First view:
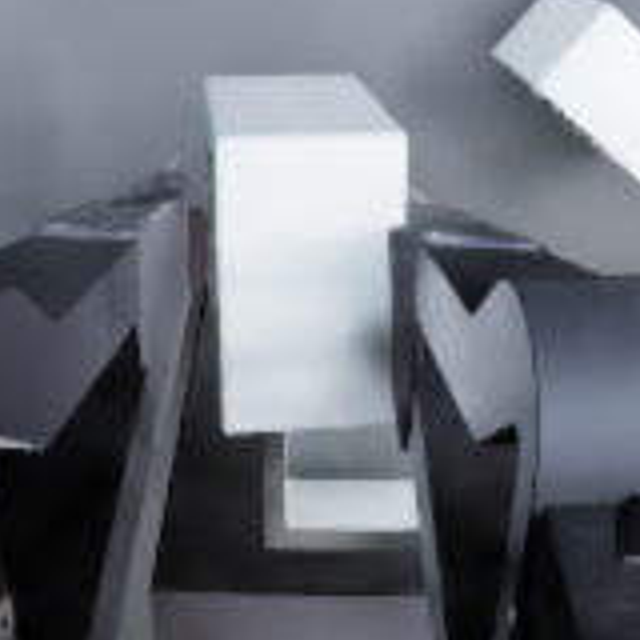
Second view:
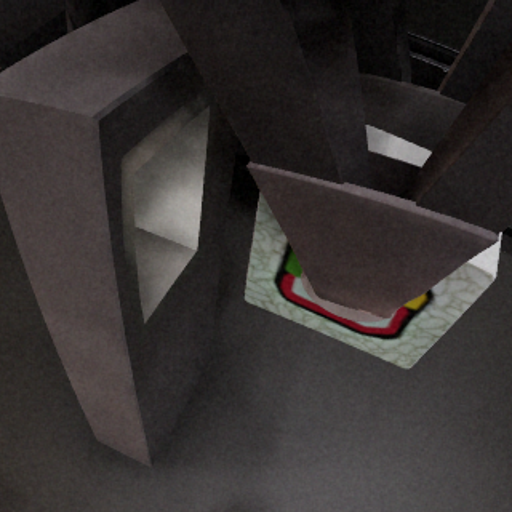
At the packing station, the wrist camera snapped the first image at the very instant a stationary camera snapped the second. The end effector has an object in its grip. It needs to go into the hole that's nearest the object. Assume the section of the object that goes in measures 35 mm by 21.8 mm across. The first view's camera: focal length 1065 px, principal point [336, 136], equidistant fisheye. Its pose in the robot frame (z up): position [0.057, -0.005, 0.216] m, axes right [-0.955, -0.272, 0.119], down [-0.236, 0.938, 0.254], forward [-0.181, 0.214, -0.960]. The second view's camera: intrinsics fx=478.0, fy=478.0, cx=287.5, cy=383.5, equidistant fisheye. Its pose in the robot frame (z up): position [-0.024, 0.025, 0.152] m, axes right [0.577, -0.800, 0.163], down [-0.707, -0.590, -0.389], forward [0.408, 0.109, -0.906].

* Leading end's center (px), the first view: [293, 368]
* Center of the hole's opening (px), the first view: [366, 455]
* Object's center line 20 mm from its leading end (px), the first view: [293, 226]
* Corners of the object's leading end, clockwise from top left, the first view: [209, 318], [349, 312], [397, 427], [223, 438]
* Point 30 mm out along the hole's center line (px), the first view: [378, 257]
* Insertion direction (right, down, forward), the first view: [-0.04, 0.97, 0.25]
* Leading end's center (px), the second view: [273, 207]
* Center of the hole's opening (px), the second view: [172, 221]
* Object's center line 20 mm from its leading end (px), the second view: [376, 249]
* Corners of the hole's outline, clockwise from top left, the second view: [130, 176], [211, 103], [198, 249], [142, 326]
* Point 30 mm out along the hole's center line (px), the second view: [331, 286]
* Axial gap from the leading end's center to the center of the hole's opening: 0.0146 m
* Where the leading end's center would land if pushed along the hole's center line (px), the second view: [201, 180]
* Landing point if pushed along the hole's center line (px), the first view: [291, 461]
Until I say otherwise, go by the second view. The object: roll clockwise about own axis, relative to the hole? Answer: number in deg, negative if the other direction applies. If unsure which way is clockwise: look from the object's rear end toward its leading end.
-7
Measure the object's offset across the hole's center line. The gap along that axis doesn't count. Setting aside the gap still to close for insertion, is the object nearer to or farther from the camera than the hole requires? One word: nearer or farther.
farther
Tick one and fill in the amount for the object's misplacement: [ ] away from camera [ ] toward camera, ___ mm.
Away from camera, 6.2 mm
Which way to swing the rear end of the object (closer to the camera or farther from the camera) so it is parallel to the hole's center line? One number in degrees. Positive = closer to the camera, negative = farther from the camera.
1
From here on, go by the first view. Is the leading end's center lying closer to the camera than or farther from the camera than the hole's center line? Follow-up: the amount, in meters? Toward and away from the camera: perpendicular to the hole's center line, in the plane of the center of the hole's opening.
0.0024 m closer
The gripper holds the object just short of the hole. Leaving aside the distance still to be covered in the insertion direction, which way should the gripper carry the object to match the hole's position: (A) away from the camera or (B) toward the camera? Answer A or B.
A
